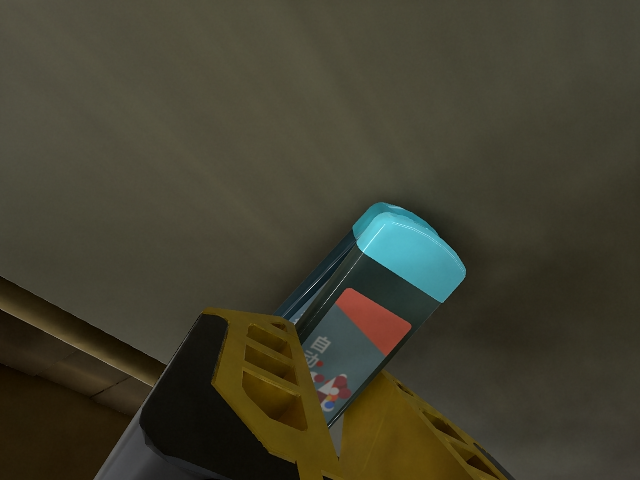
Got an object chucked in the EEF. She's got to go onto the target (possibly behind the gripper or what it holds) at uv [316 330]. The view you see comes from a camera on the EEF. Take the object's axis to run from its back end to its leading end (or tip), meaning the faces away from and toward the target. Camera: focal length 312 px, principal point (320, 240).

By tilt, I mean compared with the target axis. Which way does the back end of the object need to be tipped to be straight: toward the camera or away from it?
The back end needs to be tipped away from the camera.
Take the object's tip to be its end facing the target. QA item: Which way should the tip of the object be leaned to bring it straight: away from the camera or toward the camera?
The tip should be leaned 18° toward the camera.
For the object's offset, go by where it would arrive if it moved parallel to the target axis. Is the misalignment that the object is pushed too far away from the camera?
No
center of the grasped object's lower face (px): (316, 363)
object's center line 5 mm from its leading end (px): (317, 374)
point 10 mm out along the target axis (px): (317, 353)
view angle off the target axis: 53 degrees
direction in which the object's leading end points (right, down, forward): [-0.07, -0.33, 0.94]
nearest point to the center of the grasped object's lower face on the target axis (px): (317, 370)
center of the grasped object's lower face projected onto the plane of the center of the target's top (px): (315, 324)
